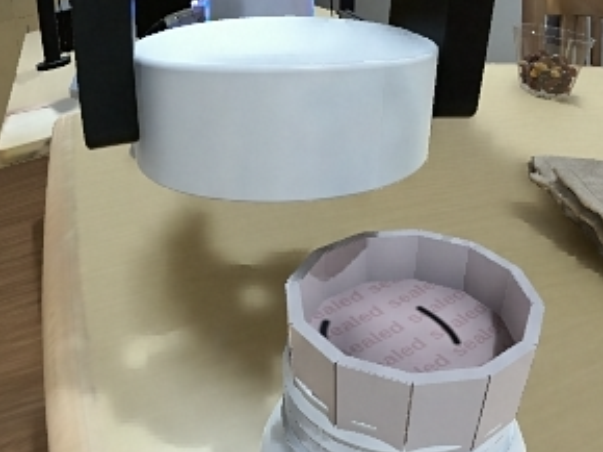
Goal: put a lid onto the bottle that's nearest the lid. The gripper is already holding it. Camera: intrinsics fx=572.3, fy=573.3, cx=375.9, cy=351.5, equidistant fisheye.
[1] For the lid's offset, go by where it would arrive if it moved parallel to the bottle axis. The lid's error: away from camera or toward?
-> Away from the camera.

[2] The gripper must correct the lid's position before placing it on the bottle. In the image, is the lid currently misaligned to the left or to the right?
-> To the left

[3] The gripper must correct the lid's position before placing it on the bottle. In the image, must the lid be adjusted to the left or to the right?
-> To the right

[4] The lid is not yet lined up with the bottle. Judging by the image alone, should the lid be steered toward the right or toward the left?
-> Toward the right
